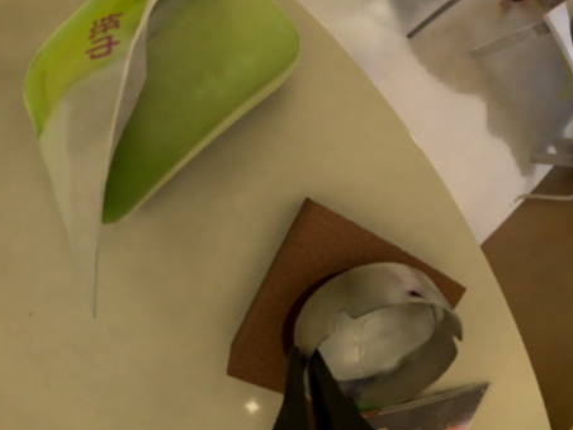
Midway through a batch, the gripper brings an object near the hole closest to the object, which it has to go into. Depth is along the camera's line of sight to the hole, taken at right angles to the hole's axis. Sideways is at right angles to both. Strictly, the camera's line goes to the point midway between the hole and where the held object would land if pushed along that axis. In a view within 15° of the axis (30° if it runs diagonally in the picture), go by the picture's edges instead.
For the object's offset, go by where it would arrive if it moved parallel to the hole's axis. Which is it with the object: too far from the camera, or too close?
Too close to the camera, 7.5 mm.

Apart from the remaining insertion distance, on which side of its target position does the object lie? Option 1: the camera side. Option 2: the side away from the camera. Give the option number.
1

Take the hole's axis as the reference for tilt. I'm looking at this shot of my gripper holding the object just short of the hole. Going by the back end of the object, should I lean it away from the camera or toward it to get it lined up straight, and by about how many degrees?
Toward the camera, 12°
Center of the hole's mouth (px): (353, 335)
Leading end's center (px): (369, 325)
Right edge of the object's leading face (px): (435, 291)
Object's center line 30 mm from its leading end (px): (386, 367)
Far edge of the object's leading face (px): (390, 361)
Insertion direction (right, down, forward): [-0.15, -0.27, 0.95]
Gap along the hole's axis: 9.8 mm
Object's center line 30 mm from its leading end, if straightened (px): (389, 356)
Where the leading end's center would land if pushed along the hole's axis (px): (363, 317)
